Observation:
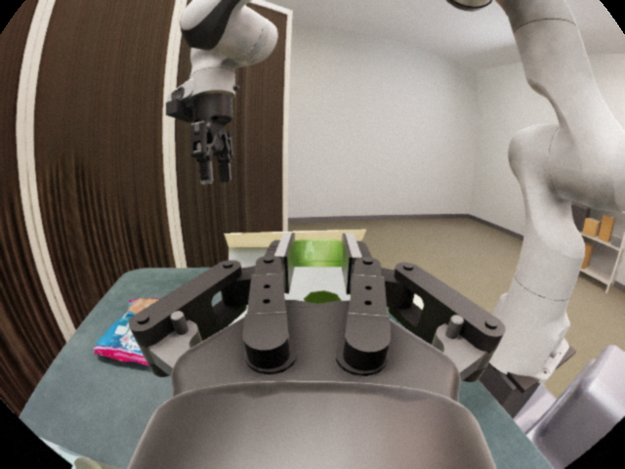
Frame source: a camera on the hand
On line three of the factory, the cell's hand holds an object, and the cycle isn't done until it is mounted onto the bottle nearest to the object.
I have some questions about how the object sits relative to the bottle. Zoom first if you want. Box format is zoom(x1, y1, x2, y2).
zoom(240, 210, 360, 330)
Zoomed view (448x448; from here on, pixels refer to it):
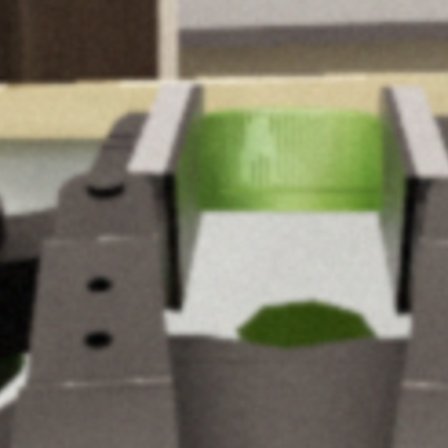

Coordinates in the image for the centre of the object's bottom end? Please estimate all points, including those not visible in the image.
(290, 211)

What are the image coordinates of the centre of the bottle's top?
(308, 335)

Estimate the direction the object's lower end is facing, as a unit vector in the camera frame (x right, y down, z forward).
[-0.01, 0.99, -0.11]

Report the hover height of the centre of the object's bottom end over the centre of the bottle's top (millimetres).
24 mm

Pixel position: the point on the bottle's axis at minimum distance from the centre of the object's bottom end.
(314, 212)

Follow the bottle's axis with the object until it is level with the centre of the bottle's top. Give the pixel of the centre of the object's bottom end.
(286, 334)

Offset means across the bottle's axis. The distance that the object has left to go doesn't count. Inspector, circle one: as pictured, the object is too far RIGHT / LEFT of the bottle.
Left

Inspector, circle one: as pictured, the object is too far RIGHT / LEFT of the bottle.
Left

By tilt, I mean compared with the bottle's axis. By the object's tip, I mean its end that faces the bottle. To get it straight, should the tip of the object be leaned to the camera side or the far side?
Lean it 25° to the far side.

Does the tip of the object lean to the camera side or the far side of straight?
It leans to the camera side, by 25°.
